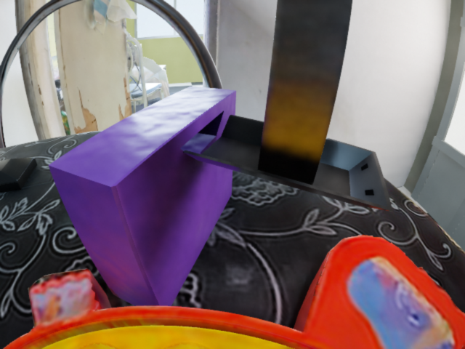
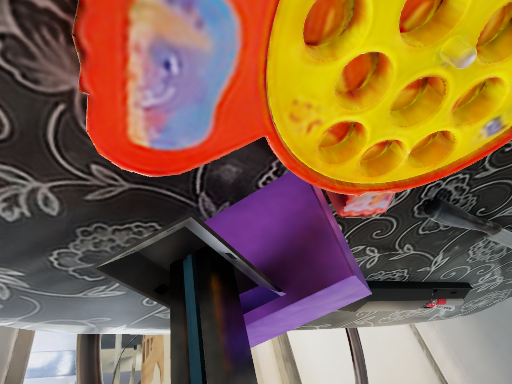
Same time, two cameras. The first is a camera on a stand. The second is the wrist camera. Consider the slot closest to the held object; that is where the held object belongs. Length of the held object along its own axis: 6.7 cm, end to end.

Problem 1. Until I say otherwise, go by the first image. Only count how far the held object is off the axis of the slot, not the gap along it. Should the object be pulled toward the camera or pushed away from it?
pulled
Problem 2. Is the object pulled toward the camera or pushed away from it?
pushed
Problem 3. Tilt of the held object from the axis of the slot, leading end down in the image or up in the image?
Up
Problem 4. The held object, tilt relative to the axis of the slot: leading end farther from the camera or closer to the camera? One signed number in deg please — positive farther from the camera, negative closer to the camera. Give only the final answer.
+3
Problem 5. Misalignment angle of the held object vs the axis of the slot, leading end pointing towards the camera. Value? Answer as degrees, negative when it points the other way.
-3
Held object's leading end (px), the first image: x=210, y=139
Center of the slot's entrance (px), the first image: x=206, y=136
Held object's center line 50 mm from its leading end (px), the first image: x=337, y=172
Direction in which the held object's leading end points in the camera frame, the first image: [-0.93, -0.27, 0.27]
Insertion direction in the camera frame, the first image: [-0.95, -0.20, 0.23]
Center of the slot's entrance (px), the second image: x=244, y=303
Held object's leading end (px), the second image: x=241, y=300
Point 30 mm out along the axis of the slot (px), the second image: x=204, y=284
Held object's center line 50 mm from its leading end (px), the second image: x=171, y=253
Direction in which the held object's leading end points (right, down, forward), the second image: [0.46, 0.56, 0.69]
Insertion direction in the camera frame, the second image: [0.51, 0.50, 0.70]
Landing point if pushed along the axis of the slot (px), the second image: x=242, y=301
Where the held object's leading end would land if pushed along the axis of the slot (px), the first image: x=206, y=138
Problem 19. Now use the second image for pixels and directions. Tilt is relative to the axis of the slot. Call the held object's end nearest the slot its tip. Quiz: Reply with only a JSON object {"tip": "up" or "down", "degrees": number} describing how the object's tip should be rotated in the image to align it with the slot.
{"tip": "up", "degrees": 4}
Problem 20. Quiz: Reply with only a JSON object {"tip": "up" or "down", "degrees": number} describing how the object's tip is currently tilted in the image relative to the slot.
{"tip": "down", "degrees": 4}
